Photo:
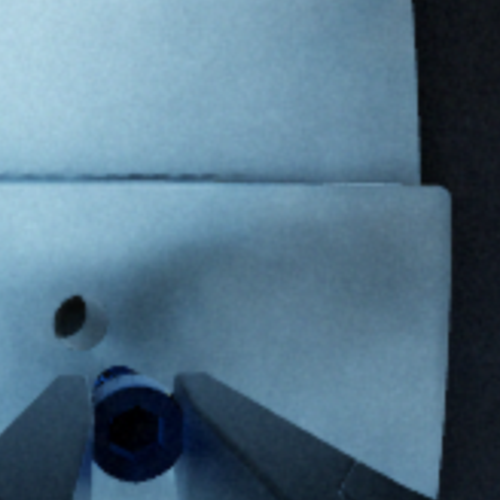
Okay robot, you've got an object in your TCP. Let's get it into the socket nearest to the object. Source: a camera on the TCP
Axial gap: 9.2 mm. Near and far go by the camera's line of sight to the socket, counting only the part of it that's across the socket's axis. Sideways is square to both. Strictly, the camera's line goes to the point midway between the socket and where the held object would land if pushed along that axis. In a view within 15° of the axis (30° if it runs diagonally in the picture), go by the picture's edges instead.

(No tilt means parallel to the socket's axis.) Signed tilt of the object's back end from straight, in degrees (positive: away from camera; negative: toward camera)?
-11°
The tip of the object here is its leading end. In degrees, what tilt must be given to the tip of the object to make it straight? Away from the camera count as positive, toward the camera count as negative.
-11°
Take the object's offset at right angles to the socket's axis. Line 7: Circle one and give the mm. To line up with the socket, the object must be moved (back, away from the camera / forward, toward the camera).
Forward, toward the camera, 8.1 mm
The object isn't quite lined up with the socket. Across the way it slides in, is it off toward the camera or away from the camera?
away
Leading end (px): (118, 390)
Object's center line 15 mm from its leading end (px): (127, 411)
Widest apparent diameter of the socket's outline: 55 px
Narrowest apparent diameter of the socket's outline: 53 px
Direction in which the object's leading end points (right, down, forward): [-0.01, -0.02, 1.00]
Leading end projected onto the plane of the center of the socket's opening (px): (102, 379)
